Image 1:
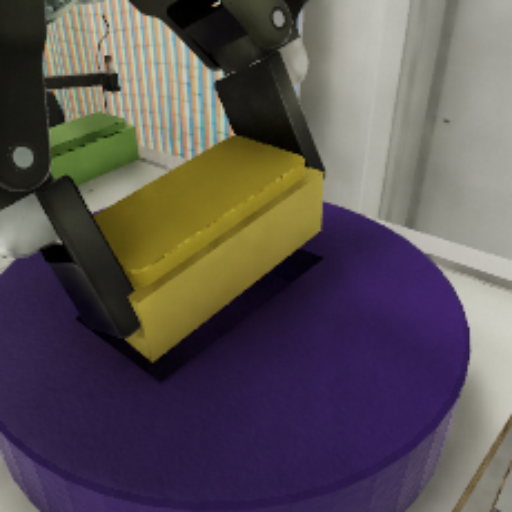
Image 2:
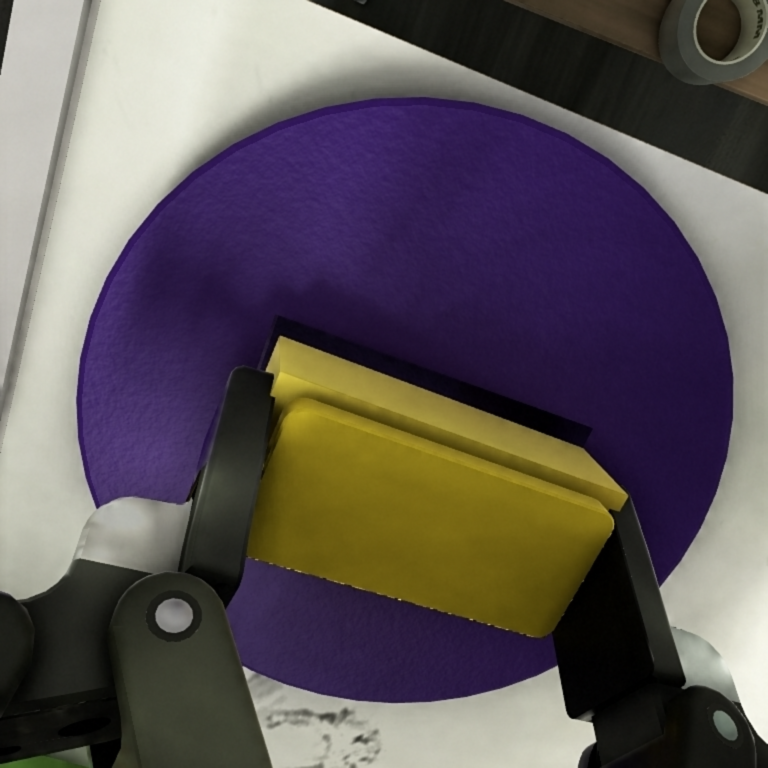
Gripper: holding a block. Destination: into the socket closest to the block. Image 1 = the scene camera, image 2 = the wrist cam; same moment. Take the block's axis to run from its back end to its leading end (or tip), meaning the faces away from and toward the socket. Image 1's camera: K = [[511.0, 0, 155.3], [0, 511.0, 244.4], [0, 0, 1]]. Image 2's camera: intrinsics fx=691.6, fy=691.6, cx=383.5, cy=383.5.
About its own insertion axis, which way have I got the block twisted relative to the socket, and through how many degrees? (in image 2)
Clockwise, through 3 degrees.

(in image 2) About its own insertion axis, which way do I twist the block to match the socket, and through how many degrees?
Counterclockwise, through 3 degrees.

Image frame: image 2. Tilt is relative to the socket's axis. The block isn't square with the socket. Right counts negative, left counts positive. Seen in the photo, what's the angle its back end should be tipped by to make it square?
7°

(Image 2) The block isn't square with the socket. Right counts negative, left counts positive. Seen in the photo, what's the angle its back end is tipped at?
-7°

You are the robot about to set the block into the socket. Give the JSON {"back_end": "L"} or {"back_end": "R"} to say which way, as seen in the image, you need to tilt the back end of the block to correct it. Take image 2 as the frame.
{"back_end": "L"}
